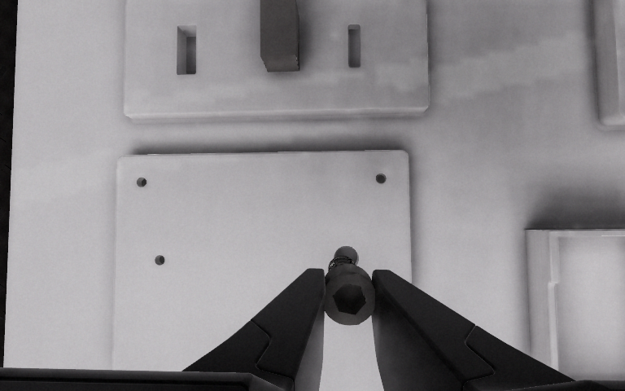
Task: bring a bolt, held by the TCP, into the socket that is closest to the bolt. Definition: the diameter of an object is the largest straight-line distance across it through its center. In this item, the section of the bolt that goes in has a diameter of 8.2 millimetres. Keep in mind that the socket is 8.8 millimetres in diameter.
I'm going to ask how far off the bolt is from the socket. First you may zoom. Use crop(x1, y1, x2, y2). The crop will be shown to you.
crop(290, 200, 390, 300)
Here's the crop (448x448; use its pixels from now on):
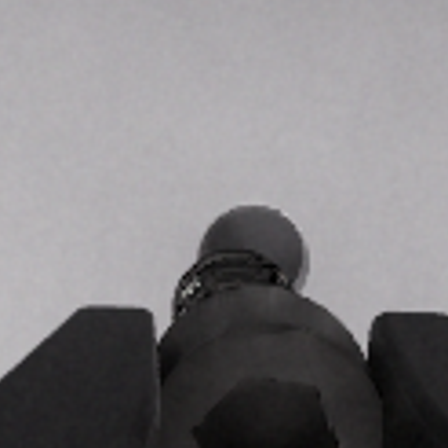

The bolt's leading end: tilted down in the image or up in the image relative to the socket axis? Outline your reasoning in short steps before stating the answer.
Leading end at (233, 308)
20 mm back along its center line: (256, 398)
If it were straight, that would be at (237, 344)
The difference has a component of 54.2 px down in the image
At about 18.35 px/mm, that's 54.2 / 18.35 = 3.0 mm
Its back end leans asin(3.0 / 20) = 9° that way, so its leading end points up in the image
Answer: Up

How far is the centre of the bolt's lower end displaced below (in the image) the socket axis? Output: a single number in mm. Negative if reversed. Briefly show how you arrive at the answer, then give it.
Leading end at (233, 308), socket at (253, 260)
Gap along the axis ≈ 30.7 mm
Pushed straight in, it lands at (229, 271)
Its miss has a component of 10.8 px down in the image
Scale that way ≈ 12.46 px/mm
Offset = 10.8 / 12.46 = 0.9 mm
Answer: 0.9

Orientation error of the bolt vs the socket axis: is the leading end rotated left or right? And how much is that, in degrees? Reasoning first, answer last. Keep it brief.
Leading end at (233, 308)
20 mm back along its center line: (256, 398)
If it were straight, that would be at (237, 344)
The difference has a component of 18.8 px right
At about 18.04 px/mm, that's 18.8 / 18.04 = 1.0 mm
Its back end leans asin(1.0 / 20) = 3° that way, so its leading end points left
Answer: 3 degrees left
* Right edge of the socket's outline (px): (309, 260)
